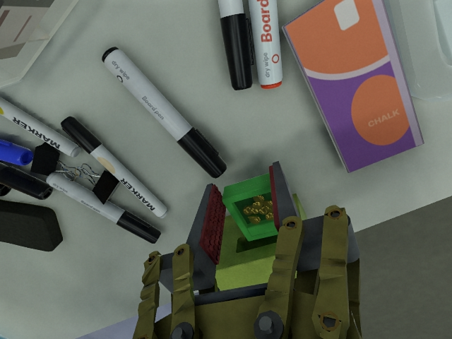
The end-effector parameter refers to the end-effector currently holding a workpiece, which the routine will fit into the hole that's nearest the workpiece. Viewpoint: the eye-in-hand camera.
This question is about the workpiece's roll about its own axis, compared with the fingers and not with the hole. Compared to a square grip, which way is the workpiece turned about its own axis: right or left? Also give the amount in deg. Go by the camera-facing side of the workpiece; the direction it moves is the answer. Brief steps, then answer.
Across its leading end, its midline runs from (248, 234) to (295, 223)
Square in the fingers, that would run from (248, 234) to (295, 223)
So it's rolled about 0°
=> 0°

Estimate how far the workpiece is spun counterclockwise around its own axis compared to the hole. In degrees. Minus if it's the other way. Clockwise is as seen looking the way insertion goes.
-1

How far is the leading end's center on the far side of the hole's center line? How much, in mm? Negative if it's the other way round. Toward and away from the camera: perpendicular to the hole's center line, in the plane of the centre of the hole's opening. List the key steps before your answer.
Leading end at (271, 229), hole at (259, 239)
Gap along the axis ≈ 2.5 mm
Pushed straight in, it lands at (272, 231)
Its miss has a component of 0.4 px farther from the camera
Scale that way ≈ 0.76 px/mm
Offset = 0.4 / 0.76 = 0.5 mm
=> +0.5

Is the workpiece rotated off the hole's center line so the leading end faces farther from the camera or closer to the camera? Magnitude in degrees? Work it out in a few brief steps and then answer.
If it were straight, the workpiece would be seen about 51° from end-on
It's seen about 42° from end-on
Its back end leans 51 - 42 = 9° closer to the camera, so its leading end points farther from the camera
=> farther, 9°

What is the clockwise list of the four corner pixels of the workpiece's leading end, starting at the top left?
(248, 227), (293, 215), (297, 231), (248, 242)

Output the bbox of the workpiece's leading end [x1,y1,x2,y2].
[248, 215, 297, 242]

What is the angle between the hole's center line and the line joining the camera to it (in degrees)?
50°

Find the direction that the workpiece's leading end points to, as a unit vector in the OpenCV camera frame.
[0.43, 0.74, 0.52]

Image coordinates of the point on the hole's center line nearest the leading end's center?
(257, 237)
